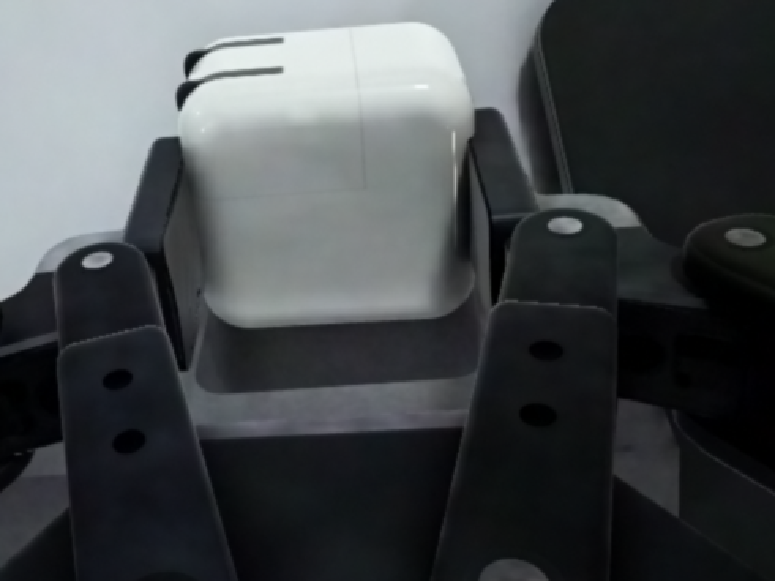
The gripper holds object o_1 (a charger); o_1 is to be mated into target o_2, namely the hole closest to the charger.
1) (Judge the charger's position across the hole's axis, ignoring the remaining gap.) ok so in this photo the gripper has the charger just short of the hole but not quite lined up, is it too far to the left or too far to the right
too far to the right
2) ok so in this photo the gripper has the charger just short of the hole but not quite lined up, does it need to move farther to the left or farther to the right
farther to the left
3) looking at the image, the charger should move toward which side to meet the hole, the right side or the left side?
the left side
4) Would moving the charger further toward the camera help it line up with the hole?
Yes
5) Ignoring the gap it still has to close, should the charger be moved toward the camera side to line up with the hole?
Yes
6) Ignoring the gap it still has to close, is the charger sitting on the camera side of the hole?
No
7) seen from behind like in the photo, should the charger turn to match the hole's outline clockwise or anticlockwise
clockwise
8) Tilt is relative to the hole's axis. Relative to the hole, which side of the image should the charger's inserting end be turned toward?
Right
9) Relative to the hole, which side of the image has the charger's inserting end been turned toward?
Left
